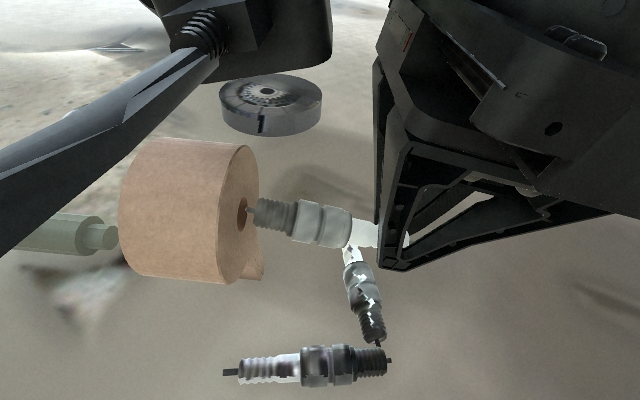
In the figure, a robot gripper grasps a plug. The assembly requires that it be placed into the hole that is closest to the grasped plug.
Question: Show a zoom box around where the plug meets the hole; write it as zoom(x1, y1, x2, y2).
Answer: zoom(190, 130, 350, 290)
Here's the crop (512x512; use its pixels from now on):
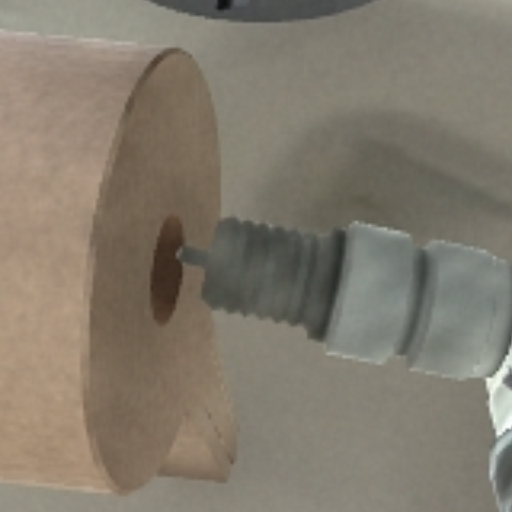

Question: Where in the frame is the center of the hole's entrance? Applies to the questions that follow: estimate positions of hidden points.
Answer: (168, 269)

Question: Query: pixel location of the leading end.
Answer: (177, 253)

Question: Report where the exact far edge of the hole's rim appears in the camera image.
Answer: (183, 270)

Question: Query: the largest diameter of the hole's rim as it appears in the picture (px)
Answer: 115 px

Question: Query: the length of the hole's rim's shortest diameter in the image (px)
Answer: 31 px

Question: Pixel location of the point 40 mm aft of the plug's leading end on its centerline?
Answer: (463, 312)

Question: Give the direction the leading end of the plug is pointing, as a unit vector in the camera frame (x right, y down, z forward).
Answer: [-0.96, -0.21, -0.18]

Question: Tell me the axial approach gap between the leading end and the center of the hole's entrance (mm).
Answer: 1.2 mm

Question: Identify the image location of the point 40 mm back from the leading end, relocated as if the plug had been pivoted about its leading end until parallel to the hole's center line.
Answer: (477, 283)

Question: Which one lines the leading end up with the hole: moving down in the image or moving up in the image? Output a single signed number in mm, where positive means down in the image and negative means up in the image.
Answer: +2.3

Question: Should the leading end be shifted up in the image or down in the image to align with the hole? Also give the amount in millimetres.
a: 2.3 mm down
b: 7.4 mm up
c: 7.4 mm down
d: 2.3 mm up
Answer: a

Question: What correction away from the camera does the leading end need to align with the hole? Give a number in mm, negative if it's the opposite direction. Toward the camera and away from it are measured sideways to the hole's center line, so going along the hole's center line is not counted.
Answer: +1.0

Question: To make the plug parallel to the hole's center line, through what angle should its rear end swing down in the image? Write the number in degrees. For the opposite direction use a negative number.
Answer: -6

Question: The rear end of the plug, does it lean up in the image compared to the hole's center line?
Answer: no

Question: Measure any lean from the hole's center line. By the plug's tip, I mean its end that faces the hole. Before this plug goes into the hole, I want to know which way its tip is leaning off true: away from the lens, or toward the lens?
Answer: Toward the lens

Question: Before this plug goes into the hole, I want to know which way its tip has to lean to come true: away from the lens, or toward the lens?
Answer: Away from the lens
